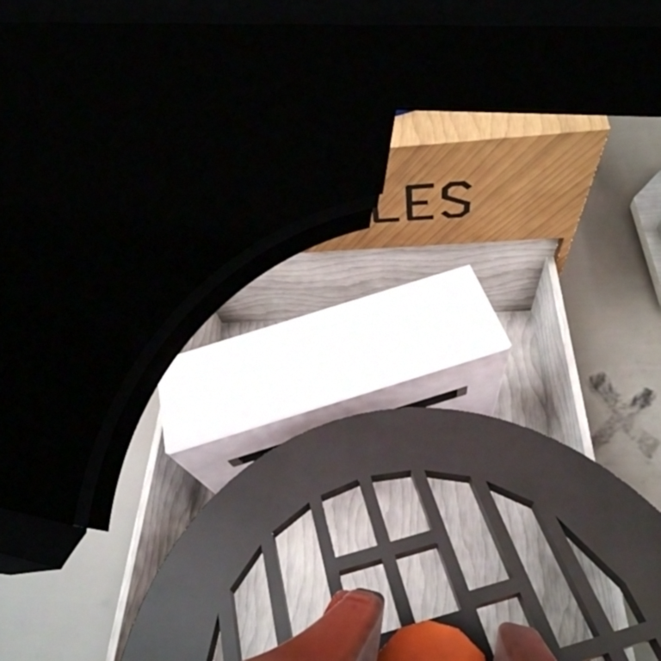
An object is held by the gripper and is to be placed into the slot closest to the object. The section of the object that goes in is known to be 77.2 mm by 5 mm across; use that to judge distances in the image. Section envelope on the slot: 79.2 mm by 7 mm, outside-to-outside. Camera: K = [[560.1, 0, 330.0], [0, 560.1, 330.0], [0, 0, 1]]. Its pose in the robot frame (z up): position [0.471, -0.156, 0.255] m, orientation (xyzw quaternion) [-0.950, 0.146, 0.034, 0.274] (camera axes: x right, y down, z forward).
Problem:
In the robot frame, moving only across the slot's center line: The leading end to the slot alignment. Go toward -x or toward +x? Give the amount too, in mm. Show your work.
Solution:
Move to the right ≈ 0.1 mm, along [1.00, 0.00, 0.00]
Move further from the camera ≈ 22.0 mm, along [0.00, 0.00, -1.00]
x: 0.1 × 1.0 + 22.0 × 0.0 = 0.1 mm
Final answer: 0.1 mm +x

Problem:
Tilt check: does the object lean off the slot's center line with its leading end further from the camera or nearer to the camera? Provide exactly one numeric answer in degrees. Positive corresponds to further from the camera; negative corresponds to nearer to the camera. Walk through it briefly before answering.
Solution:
Leading end at [346, 420]
50 mm back along its center line: [396, 587]
If it were straight, that would be at [399, 590]
The difference has a component of 2.8 px nearer to the camera
At about 0.49 px/mm, that's 2.8 / 0.49 = 5.7 mm
Its rear end leans asin(5.7 / 50) = 7° that way, so its leading end points further from the camera
Final answer: 7

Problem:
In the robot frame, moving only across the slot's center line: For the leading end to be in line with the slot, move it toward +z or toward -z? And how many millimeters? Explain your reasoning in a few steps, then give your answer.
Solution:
Move to the right ≈ 0.1 mm, along [1.00, 0.00, 0.00]
Move further from the camera ≈ 22.0 mm, along [0.00, 0.00, -1.00]
z: 0.1 × 0.0 + 22.0 × -1.0 = -22.0 mm
Final answer: 22.0 mm -z

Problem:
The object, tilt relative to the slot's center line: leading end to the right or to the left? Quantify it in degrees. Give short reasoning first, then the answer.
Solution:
Leading end at [346, 420]
50 mm back along its center line: [396, 587]
If it were straight, that would be at [399, 590]
The difference has a component of 1.2 px to the left
At about 3.88 px/mm, that's 1.2 / 3.88 = 0.3 mm
Its rear end leans asin(0.3 / 50) = 0° that way
Final answer: 0°

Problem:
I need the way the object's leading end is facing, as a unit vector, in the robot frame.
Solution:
[0.01, 0.99, -0.11]

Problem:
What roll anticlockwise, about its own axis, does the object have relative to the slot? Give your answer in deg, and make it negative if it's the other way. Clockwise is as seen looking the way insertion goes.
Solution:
-4

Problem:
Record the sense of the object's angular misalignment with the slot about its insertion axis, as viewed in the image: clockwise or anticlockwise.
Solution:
clockwise

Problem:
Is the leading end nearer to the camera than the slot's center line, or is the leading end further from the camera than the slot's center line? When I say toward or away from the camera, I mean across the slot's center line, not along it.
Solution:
nearer

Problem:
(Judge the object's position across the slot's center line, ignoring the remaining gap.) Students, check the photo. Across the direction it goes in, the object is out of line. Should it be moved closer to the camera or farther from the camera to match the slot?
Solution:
Farther

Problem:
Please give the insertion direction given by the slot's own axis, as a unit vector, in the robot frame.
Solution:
[0.00, 1.00, 0.00]
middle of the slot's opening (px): [349, 426]
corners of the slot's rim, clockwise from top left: [237, 457], [457, 389], [456, 397], [243, 463]
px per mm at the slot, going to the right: 2.9
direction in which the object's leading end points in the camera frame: [-0.24, -0.75, 0.62]
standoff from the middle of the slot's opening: 6.8 mm
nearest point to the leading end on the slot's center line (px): [354, 444]
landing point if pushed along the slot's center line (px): [341, 401]
